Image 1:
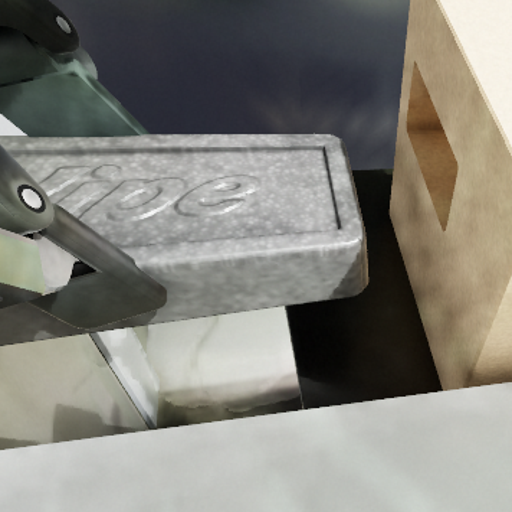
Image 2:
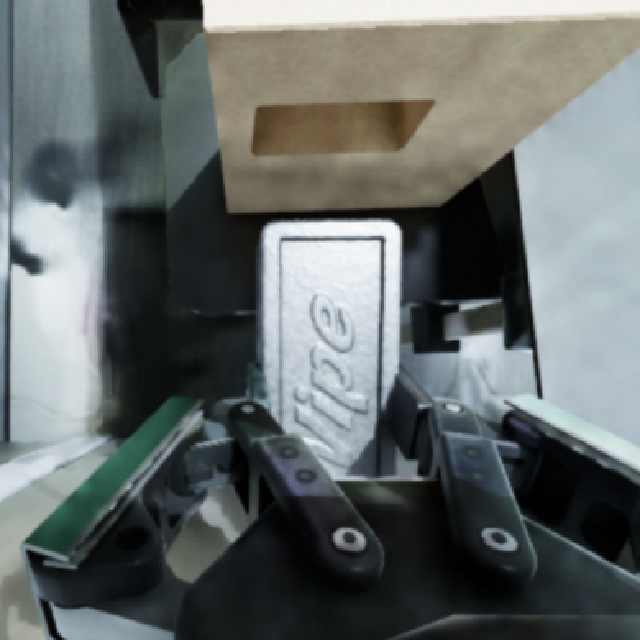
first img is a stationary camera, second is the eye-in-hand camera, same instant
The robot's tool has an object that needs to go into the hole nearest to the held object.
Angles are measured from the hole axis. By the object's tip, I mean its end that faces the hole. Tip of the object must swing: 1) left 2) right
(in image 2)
1
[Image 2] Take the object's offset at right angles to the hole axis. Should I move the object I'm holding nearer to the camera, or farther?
I should move it nearer.
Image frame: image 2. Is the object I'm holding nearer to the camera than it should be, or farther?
It's farther than it should be.
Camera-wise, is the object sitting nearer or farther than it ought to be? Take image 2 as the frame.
farther
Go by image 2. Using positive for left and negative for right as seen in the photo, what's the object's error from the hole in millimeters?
+4.6 mm
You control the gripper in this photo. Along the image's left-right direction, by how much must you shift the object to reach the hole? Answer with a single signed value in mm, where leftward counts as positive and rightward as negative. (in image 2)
-4.6 mm
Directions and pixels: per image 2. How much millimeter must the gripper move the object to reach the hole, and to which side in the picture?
4.6 mm to the right
